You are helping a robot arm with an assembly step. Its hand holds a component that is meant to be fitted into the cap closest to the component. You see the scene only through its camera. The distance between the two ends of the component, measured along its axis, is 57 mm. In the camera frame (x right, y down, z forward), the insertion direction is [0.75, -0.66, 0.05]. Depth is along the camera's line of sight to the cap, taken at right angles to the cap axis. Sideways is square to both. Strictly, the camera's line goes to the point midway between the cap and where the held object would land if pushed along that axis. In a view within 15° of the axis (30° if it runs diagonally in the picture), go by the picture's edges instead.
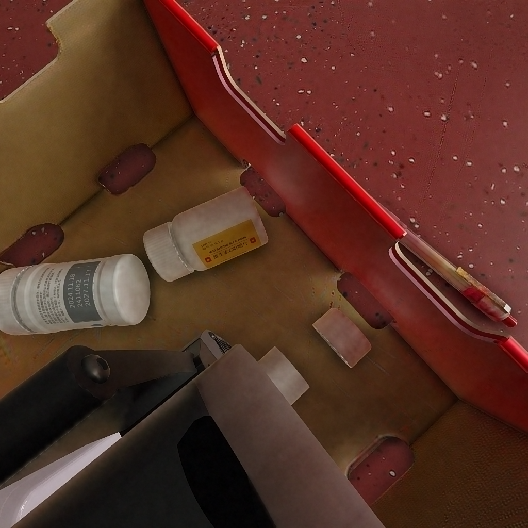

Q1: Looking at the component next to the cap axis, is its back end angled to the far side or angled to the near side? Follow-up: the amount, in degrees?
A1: 9 deg to the near side
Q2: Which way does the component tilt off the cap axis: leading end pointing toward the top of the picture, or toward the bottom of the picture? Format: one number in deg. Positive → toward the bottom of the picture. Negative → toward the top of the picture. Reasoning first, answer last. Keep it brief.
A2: Leading end at (291, 366)
10 mm back along its center line: (276, 380)
If it were straight, that would be at (276, 379)
The difference has a component of 0.4 px toward the bottom of the picture
At about 2.08 px/mm, that's 0.4 / 2.08 = 0.2 mm
Its back end leans asin(0.2 / 10) = 1° that way, so its leading end points toward the top of the picture
Answer: -1
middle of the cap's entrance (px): (331, 345)
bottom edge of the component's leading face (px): (309, 387)
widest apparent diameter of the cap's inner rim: 51 px
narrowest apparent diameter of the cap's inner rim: 2 px
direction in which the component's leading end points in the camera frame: [0.76, -0.62, 0.20]
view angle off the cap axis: 88 deg
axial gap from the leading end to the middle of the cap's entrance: 22.4 mm
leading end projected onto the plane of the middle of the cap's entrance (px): (324, 336)
